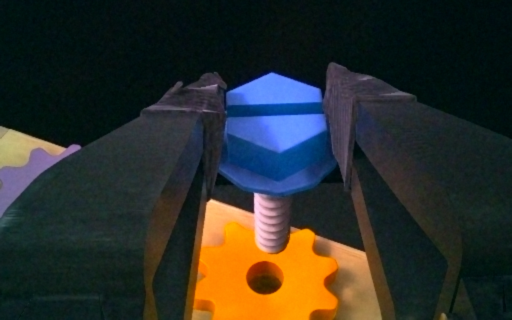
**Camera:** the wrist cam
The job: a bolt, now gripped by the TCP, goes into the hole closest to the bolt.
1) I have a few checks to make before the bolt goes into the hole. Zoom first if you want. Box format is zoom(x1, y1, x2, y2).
zoom(150, 120, 350, 320)
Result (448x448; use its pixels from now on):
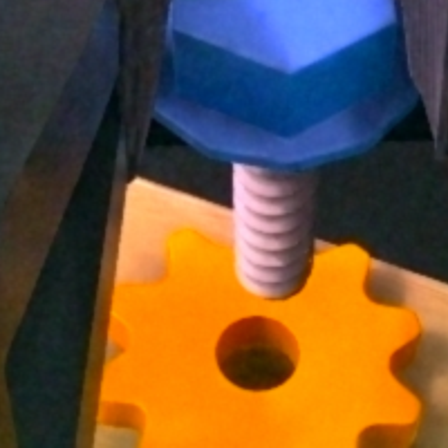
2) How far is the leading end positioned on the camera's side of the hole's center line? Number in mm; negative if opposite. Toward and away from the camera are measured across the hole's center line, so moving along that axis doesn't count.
3
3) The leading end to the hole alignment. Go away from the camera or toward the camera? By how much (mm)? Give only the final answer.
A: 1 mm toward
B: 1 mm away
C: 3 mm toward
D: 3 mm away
D
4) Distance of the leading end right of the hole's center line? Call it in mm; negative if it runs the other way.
2
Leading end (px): (273, 267)
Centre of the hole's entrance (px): (257, 352)
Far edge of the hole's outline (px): (259, 315)
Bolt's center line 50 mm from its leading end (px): (279, 31)
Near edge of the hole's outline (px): (256, 390)
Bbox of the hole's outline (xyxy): [216, 315, 299, 390]
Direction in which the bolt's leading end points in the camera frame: [0.01, 0.64, 0.77]
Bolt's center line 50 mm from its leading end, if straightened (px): (285, 30)
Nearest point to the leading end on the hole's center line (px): (261, 247)
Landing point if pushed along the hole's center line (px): (268, 371)
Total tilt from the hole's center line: 1°
